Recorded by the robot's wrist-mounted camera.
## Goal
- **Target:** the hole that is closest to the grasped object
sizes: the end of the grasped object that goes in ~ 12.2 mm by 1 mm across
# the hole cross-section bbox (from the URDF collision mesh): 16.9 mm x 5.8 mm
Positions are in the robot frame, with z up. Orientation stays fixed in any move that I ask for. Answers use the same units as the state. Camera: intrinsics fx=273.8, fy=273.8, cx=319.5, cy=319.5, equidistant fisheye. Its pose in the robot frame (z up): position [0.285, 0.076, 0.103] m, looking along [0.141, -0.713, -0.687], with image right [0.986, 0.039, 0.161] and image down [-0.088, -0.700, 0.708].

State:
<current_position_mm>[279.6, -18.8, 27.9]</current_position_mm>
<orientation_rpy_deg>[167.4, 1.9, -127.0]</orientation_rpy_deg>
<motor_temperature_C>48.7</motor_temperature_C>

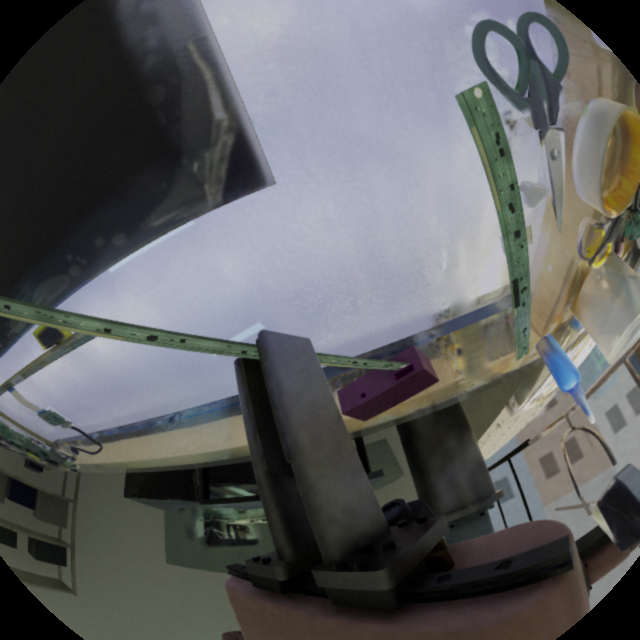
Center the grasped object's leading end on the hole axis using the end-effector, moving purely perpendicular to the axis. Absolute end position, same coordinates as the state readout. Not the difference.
[278.1, -20.2, 30.9]
